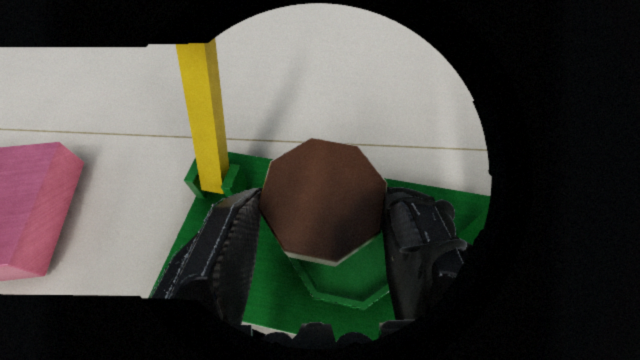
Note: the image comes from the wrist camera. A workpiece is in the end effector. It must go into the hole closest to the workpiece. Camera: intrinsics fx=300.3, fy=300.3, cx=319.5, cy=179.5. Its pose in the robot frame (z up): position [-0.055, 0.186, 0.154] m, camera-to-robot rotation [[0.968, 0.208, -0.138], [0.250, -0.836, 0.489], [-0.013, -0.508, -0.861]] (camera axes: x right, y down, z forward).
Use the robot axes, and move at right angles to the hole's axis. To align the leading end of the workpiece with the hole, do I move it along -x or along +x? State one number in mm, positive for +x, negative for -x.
+13.3
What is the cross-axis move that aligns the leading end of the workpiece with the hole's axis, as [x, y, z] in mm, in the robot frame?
[13.3, -3.4, 0.0]
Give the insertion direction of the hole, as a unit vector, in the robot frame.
[0.00, 0.00, -1.00]
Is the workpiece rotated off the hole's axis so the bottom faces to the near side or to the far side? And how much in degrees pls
Far side, 10°
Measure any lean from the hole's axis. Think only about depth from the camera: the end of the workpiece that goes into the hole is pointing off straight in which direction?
Away from the camera
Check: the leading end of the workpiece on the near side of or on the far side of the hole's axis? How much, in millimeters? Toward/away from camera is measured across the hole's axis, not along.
Far side, 5.2 mm
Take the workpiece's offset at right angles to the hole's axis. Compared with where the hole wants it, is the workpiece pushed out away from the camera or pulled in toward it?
Pushed out
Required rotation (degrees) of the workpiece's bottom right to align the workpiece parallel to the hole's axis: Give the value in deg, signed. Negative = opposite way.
+2
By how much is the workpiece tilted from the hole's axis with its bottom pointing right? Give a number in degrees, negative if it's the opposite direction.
-2
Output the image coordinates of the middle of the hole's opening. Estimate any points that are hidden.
[348, 243]
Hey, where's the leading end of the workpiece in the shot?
[323, 207]
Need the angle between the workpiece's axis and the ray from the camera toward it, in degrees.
15°
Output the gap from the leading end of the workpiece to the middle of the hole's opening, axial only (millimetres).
25.4 mm
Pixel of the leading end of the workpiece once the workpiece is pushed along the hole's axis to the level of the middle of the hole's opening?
[323, 230]
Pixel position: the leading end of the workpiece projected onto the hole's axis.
[353, 222]
